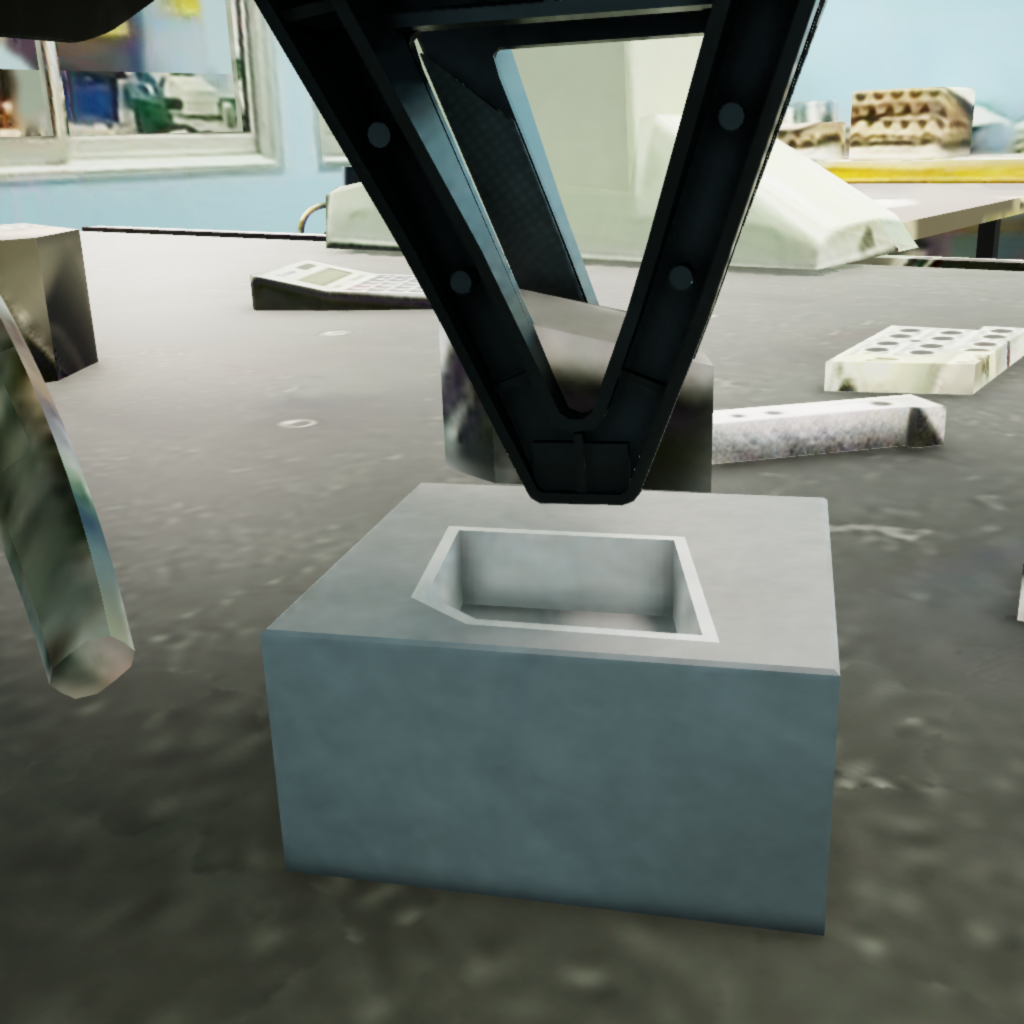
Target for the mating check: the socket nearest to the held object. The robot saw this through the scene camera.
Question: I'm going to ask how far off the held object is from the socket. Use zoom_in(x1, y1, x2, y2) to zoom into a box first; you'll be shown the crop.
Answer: zoom_in(310, 130, 920, 740)
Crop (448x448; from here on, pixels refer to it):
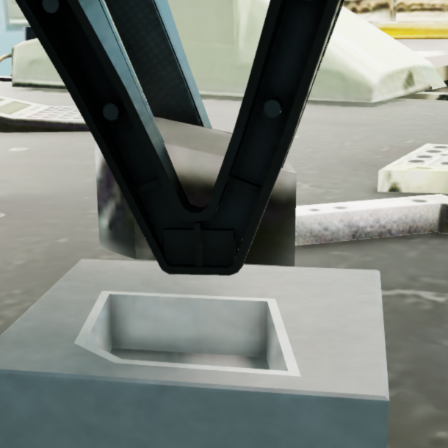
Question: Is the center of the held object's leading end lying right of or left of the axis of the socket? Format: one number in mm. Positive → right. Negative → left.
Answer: +2.2
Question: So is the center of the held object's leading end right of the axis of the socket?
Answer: Yes
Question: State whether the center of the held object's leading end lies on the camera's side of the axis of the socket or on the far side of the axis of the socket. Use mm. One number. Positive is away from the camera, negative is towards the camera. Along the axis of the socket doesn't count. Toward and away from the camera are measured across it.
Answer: -0.2
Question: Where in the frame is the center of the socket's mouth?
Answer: (187, 327)
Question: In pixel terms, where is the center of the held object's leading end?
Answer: (197, 237)
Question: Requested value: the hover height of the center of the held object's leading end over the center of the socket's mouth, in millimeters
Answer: 18.8 mm
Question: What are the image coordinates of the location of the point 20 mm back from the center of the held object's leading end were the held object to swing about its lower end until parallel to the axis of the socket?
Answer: (195, 133)
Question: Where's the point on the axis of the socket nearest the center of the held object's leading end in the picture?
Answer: (185, 237)
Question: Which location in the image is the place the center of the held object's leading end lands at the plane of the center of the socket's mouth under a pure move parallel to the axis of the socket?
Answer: (198, 327)
